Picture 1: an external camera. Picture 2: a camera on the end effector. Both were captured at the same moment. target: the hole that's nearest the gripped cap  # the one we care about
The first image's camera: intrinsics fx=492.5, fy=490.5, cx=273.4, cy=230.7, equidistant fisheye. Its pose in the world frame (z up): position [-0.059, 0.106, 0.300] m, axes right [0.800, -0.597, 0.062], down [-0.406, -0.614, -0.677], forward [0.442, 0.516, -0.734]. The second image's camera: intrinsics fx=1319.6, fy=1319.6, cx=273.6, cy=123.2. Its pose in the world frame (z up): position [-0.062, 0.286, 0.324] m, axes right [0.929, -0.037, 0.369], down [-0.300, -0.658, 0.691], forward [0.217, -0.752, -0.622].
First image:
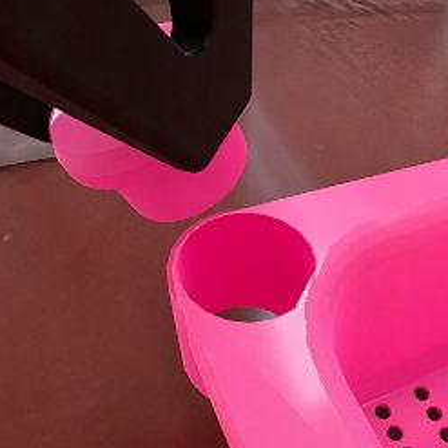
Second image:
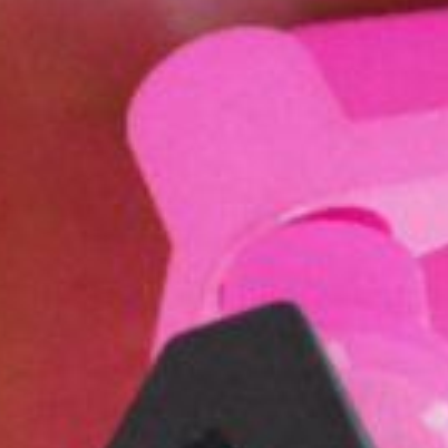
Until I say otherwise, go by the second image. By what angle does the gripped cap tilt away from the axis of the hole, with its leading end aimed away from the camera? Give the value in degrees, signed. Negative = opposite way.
10
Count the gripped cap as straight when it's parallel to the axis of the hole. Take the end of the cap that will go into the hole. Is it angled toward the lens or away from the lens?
Away from the lens
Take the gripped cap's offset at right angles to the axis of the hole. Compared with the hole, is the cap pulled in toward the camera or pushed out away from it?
Pulled in
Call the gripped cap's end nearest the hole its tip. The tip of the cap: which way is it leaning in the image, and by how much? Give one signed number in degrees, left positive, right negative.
-20°
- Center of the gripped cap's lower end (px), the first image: x=185, y=166
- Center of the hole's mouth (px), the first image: x=247, y=263
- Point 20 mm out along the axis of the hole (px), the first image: x=250, y=173
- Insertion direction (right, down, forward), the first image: [-0.06, 0.68, 0.73]
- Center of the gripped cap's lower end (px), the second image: x=323, y=285
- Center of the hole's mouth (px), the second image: x=306, y=271
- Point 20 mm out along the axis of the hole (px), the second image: x=372, y=402
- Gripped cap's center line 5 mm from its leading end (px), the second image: x=324, y=322
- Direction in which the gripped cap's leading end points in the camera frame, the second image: [0.01, -0.70, 0.71]
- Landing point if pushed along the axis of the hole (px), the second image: x=282, y=205
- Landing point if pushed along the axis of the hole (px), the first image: x=189, y=217
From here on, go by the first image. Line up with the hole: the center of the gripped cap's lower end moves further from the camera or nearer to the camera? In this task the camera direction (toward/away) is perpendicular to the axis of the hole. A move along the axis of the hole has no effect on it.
Nearer
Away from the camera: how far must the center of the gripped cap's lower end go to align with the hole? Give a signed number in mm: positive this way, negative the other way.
-11.4
